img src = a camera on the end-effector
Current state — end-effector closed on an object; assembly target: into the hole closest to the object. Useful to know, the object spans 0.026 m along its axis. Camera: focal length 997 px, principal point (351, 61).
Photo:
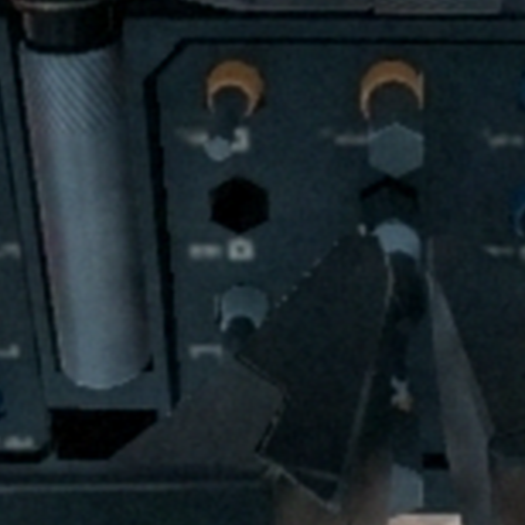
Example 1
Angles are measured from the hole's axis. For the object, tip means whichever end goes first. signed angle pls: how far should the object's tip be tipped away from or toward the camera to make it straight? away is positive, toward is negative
-7°
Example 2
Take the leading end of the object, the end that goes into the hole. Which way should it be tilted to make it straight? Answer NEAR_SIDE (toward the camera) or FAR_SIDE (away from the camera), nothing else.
NEAR_SIDE
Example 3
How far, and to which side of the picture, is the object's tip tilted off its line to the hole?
3° to the left
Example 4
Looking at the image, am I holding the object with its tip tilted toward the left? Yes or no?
Yes
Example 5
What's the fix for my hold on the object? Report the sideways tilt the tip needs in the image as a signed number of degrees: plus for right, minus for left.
3°
